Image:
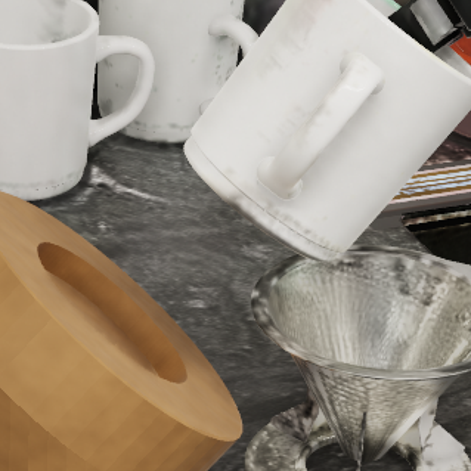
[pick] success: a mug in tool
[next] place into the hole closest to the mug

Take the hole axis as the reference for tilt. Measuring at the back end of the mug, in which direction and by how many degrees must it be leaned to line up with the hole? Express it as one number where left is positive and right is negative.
-5°
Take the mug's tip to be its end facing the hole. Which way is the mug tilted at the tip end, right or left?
Right
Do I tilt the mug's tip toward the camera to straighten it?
Yes.
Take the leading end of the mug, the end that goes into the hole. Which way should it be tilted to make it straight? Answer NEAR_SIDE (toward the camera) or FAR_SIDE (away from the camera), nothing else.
NEAR_SIDE
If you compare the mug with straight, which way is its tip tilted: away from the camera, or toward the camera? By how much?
Away from the camera, 2 degrees
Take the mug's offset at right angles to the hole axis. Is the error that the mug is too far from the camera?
No
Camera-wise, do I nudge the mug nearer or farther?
farther
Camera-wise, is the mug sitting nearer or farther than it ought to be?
nearer
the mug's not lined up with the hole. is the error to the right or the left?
to the right
